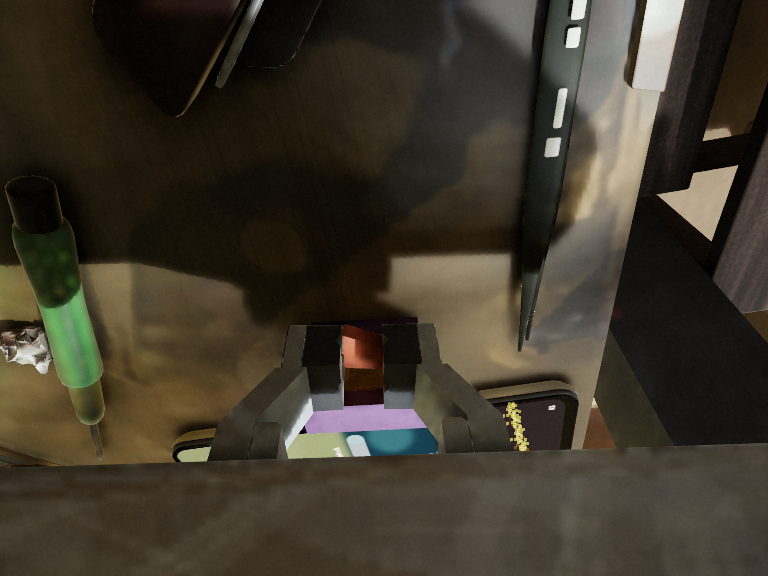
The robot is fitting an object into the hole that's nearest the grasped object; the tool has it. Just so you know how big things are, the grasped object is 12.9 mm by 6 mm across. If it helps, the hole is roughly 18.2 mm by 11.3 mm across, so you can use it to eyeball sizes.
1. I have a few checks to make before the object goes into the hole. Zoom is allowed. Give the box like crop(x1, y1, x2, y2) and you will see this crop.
crop(290, 310, 410, 430)
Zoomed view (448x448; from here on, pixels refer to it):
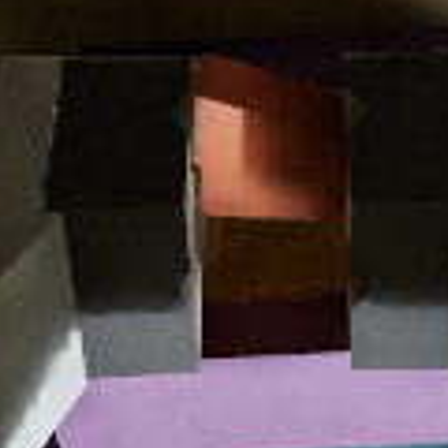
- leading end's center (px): [276, 196]
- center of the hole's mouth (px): [302, 231]
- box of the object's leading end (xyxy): [197, 166, 355, 228]
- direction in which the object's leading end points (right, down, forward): [0.06, 0.75, 0.65]
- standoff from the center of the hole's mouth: 2 mm
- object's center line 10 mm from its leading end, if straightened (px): [266, 112]
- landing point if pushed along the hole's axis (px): [278, 215]
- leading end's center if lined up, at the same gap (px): [300, 213]
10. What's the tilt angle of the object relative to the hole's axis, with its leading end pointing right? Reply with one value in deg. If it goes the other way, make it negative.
+1
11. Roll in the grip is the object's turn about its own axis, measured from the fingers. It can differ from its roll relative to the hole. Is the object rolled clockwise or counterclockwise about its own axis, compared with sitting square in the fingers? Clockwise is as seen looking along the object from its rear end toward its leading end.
clockwise
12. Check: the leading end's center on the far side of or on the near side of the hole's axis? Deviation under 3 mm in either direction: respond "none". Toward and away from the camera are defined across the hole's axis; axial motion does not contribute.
none
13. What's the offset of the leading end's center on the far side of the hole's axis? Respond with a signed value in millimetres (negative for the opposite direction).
+2
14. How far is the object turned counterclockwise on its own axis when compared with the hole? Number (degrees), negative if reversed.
-7
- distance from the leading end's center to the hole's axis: 3 mm
